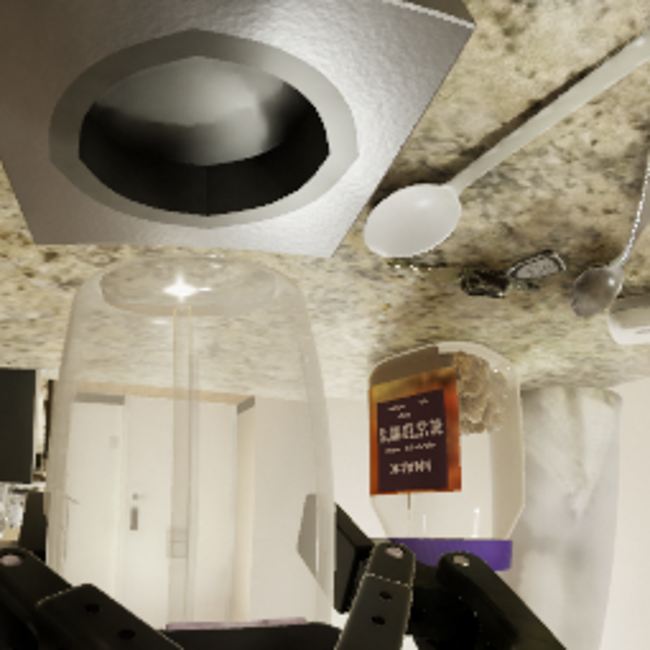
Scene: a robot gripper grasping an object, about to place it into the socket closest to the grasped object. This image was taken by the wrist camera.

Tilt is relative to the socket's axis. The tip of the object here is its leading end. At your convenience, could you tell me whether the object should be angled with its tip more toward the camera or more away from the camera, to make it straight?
Away
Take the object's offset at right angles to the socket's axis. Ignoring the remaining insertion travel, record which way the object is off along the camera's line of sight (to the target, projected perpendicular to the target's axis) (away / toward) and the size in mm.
Away, 12.7 mm
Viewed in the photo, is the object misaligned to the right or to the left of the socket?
Left
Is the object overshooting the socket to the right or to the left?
left
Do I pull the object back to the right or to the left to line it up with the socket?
right
